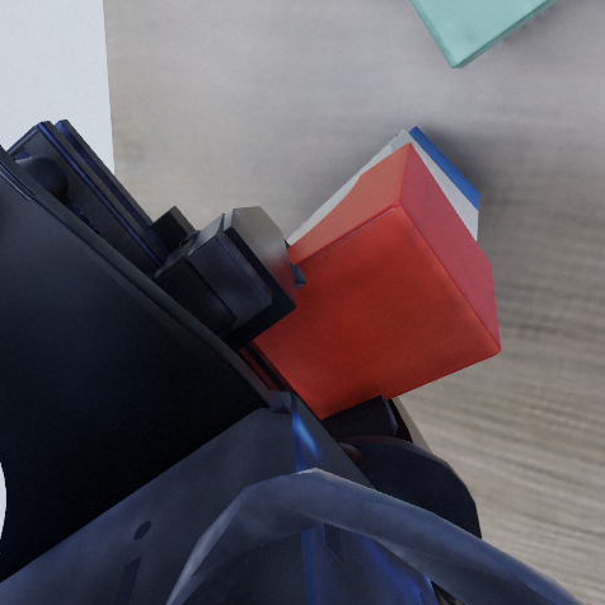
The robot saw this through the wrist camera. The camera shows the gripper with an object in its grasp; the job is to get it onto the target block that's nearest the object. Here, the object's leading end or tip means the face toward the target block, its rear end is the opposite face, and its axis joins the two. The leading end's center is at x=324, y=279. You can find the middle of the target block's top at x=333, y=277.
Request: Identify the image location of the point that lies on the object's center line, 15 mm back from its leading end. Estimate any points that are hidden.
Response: x=310, y=317
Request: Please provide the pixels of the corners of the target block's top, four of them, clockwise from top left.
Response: x=216, y=303, x=387, y=141, x=480, y=244, x=291, y=384
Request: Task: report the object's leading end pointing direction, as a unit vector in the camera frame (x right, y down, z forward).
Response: [0.27, -0.52, 0.81]
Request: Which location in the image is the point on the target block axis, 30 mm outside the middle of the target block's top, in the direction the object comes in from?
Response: x=296, y=325
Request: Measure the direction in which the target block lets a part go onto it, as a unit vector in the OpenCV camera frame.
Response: [0.36, -0.37, 0.86]
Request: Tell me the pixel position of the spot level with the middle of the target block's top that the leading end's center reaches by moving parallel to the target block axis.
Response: x=344, y=254
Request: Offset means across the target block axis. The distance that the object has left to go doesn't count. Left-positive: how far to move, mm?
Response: 2 mm
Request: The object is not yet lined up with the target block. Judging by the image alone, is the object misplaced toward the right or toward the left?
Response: Toward the right
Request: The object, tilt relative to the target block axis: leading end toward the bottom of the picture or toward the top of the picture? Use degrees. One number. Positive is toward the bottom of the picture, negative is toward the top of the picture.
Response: -9.1
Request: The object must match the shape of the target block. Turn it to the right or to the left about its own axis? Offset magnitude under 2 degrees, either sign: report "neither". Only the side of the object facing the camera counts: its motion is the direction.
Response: Left
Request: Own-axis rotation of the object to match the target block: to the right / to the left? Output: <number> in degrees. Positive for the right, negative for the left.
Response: -8.7
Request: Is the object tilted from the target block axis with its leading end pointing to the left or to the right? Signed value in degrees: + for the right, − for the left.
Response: -4.8
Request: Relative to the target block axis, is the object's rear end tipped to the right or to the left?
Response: Right
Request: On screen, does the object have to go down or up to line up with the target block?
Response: Down
